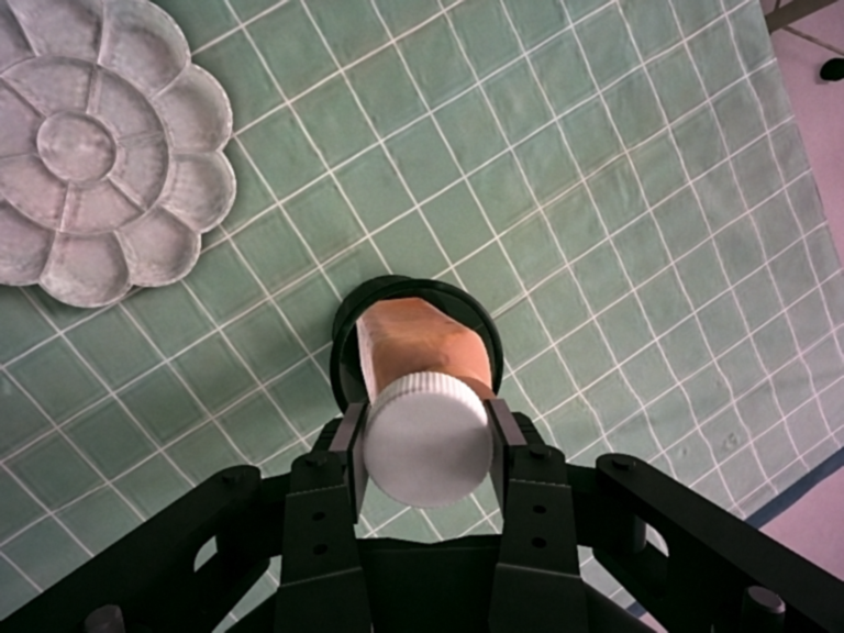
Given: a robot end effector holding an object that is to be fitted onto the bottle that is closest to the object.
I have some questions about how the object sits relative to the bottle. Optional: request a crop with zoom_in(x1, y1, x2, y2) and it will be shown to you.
zoom_in(300, 260, 600, 560)
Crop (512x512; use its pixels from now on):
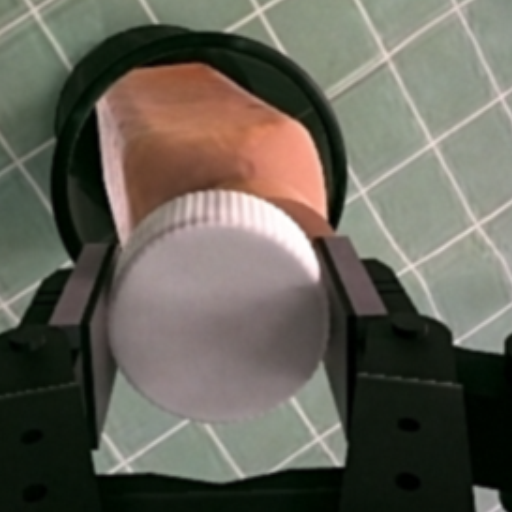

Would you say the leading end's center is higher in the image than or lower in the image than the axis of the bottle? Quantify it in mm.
Higher, 1 mm

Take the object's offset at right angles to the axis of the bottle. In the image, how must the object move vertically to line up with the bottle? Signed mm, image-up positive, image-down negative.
-1 mm

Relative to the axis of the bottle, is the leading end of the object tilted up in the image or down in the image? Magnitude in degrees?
Up, 2.1°

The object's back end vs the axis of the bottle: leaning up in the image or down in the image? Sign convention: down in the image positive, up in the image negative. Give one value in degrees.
2.1

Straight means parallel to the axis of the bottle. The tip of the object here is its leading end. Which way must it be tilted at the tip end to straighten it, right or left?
left

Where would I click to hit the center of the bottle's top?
[266, 276]

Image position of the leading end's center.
[217, 287]

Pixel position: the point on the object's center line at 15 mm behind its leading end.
[218, 324]

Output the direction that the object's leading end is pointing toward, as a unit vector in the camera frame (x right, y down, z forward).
[0.00, -0.20, 0.98]

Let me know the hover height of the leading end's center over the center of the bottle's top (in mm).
6 mm

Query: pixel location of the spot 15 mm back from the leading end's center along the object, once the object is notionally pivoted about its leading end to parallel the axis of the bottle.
[235, 321]

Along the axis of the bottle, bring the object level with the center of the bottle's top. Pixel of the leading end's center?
[211, 275]
